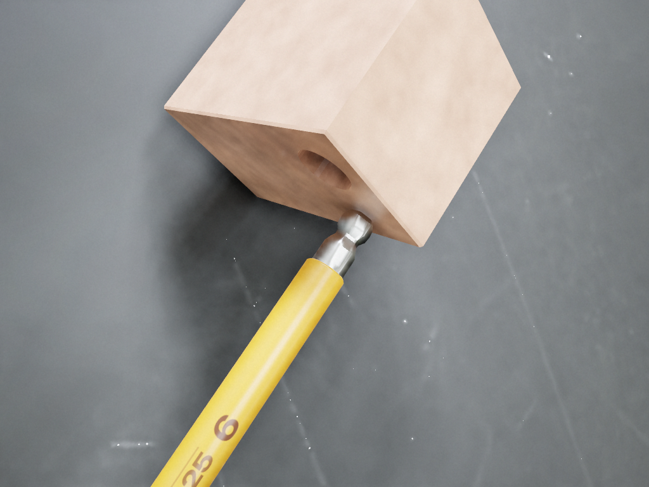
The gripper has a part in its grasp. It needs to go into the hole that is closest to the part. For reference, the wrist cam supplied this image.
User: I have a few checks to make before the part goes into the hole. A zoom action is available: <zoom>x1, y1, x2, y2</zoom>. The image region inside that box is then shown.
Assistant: <zoom>240, 150, 470, 380</zoom>
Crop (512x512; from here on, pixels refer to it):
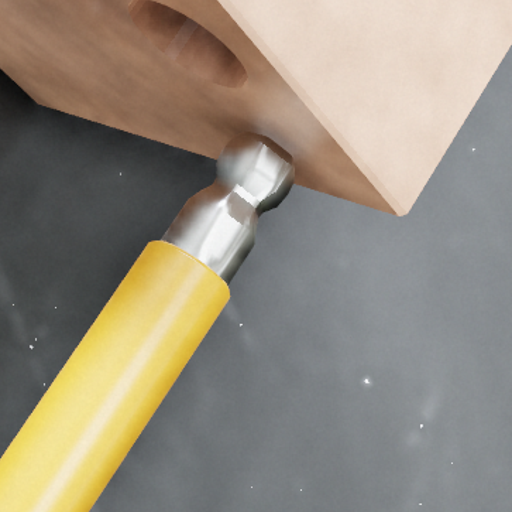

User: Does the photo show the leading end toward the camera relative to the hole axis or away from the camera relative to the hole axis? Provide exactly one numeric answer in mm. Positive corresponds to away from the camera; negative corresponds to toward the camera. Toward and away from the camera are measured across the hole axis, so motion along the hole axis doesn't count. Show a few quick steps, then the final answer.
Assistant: Leading end at [270, 148], hole at [187, 44]
Gap along the axis ≈ 0.7 mm
Pushed straight in, it lands at [275, 142]
Its miss has a component of 32.3 px away from the camera
Scale that way ≈ 3.92 px/mm
Offset = 32.3 / 3.92 = 8.2 mm
=> 8.2

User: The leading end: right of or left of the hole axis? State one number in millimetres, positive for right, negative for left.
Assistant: 9.7

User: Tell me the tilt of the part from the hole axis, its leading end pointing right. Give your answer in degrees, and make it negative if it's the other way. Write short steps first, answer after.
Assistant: Leading end at [270, 148]
30 mm back along its center line: [55, 467]
If it were straight, that would be at [61, 471]
The difference has a component of 8.0 px left
At about 13.41 px/mm, that's 8.0 / 13.41 = 0.6 mm
Its rear end leans asin(0.6 / 30) = 1° that way, so its leading end points right
=> 1
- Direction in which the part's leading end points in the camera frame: [0.55, -0.80, 0.25]
